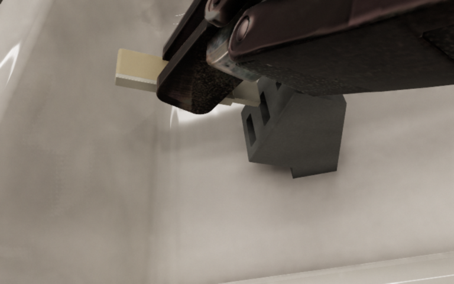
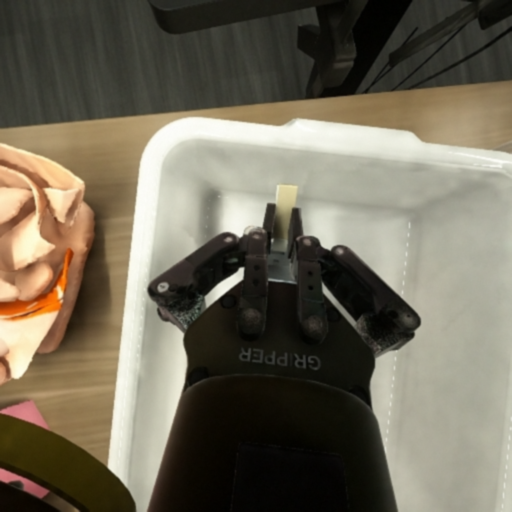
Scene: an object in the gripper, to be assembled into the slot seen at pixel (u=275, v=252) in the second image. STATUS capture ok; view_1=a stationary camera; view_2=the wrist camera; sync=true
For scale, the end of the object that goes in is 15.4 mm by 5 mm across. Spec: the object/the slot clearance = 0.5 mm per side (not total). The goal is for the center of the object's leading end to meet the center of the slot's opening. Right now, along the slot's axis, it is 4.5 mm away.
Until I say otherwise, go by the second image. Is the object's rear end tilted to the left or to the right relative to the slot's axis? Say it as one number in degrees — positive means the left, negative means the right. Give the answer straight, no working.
2

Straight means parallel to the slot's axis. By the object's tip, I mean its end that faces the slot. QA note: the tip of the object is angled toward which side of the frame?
Right

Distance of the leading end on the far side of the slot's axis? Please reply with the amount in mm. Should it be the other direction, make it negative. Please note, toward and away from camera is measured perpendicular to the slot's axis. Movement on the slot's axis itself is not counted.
-4.0

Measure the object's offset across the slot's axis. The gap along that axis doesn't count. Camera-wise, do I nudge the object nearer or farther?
farther

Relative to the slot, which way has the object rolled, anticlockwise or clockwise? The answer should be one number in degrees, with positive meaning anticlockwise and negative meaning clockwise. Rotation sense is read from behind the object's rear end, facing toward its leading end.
-4

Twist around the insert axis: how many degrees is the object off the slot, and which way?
4°, clockwise
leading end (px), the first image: [257, 93]
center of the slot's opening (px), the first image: [263, 107]
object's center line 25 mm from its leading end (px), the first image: [199, 82]
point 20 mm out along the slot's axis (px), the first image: [218, 99]
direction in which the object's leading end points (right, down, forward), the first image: [0.93, 0.13, 0.35]
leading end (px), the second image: [279, 250]
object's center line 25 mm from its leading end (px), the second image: [282, 223]
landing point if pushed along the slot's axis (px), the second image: [278, 255]
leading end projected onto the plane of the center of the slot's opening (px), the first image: [267, 95]

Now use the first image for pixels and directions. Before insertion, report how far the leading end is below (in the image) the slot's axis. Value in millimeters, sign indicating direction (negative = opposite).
-5.2

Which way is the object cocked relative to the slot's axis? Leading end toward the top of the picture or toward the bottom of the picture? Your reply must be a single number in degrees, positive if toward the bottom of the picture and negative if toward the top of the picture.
-1
